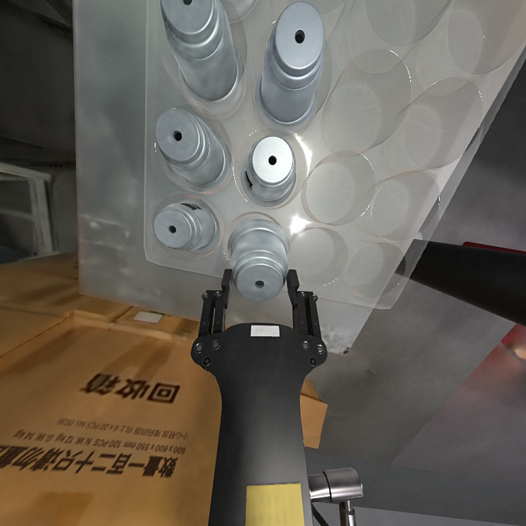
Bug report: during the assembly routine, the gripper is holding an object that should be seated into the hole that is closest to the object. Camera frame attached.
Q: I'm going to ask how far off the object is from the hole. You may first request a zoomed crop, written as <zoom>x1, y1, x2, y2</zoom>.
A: <zoom>230, 180, 360, 310</zoom>
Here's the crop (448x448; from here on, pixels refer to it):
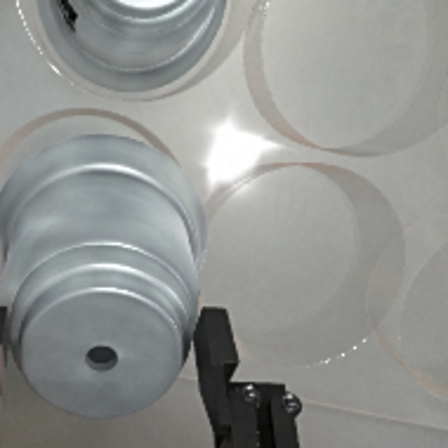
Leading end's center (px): (99, 241)
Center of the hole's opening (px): (84, 222)
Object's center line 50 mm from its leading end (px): (100, 302)
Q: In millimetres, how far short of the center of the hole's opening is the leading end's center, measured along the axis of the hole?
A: Unclear from nearly end-on: roughly 10 to 35 mm. A look from the side would settle it.
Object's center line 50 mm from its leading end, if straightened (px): (99, 271)
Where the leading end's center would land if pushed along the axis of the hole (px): (99, 232)
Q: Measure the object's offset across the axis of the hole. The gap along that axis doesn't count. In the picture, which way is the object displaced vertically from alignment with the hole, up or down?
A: Down
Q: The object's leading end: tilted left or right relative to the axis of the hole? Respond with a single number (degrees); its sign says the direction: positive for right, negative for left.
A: 0
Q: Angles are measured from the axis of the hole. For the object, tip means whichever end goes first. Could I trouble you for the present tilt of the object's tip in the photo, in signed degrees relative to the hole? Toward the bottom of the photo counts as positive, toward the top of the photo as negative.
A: -13°
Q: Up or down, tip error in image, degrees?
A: Up 13°
